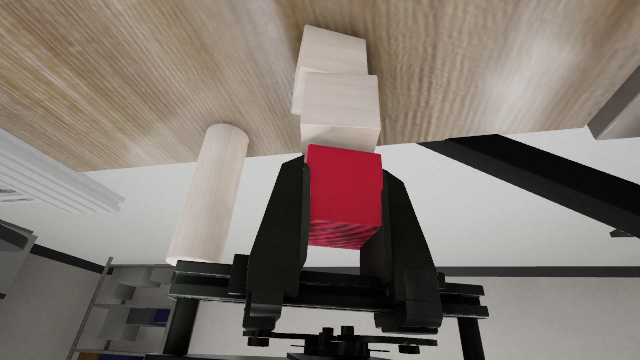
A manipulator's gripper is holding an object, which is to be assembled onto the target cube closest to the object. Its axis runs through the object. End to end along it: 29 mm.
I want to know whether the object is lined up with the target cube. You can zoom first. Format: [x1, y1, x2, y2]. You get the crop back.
[260, 90, 420, 250]
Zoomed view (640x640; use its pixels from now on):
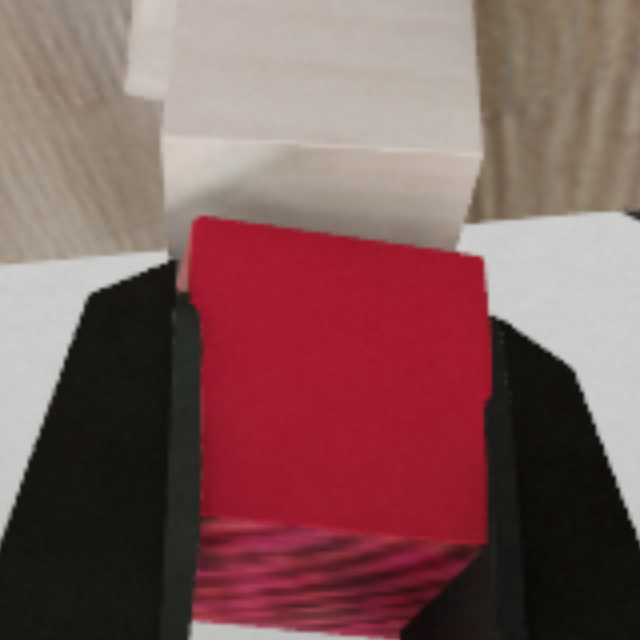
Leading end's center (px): (308, 313)
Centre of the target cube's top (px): (311, 244)
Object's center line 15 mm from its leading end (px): (307, 443)
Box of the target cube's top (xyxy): [157, 140, 487, 329]
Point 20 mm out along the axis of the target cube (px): (307, 418)
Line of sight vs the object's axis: 58 degrees
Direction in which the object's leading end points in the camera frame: [0.04, -0.87, 0.49]
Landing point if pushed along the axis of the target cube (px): (309, 278)
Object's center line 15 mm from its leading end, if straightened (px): (305, 442)
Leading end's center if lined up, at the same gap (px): (310, 280)
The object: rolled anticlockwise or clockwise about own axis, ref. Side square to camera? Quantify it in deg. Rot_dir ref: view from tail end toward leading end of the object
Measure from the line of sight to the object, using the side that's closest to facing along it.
13 degrees clockwise
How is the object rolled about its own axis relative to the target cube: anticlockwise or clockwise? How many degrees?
10 degrees clockwise
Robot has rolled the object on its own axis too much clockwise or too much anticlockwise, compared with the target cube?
clockwise
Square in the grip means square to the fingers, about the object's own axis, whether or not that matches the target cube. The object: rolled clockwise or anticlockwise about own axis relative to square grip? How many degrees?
0 degrees
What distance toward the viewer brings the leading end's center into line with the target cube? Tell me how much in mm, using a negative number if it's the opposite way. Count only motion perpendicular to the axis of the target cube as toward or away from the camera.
6
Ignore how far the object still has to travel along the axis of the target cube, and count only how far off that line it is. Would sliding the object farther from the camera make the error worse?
Yes
